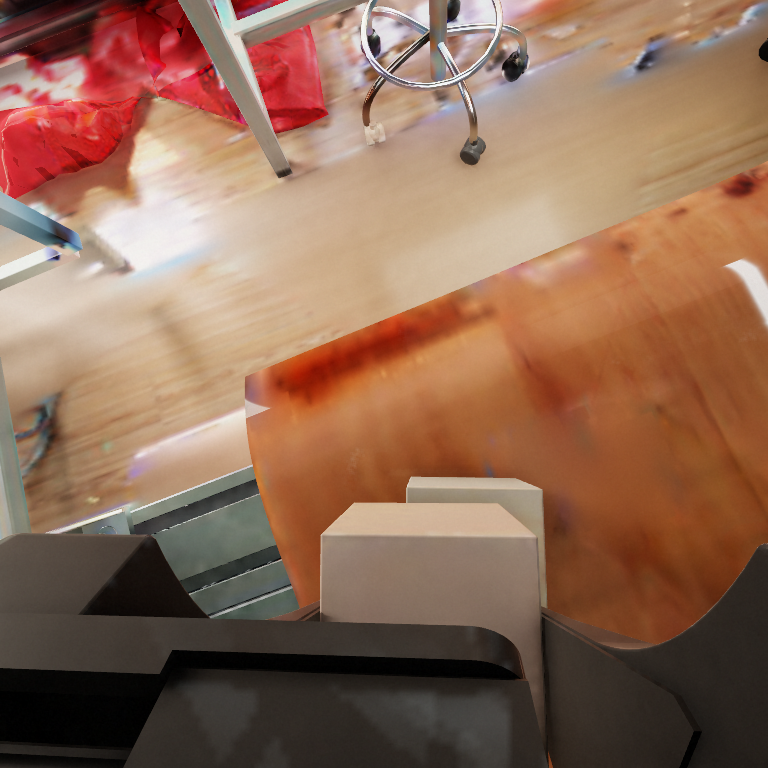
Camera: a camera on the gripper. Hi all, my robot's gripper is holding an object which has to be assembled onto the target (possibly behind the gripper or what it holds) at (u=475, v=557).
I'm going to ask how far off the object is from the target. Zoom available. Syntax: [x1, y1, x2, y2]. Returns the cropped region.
[180, 318, 630, 768]
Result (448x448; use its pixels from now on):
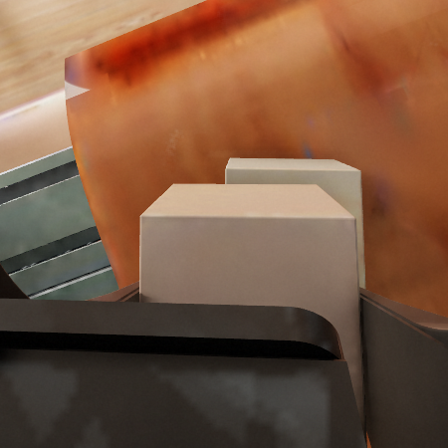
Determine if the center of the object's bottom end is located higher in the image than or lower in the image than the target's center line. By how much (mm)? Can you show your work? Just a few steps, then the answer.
Leading end at (245,259), target at (293,238)
Gap along the axis ≈ 15.4 mm
Pushed straight on, it lands at (245,248)
Its miss has a component of 10.7 px toward the bottom of the picture
Scale that way ≈ 2.41 px/mm
Offset = 10.7 / 2.41 = 4.4 mm
=> 4.4 mm lower
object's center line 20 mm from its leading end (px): (246,277)
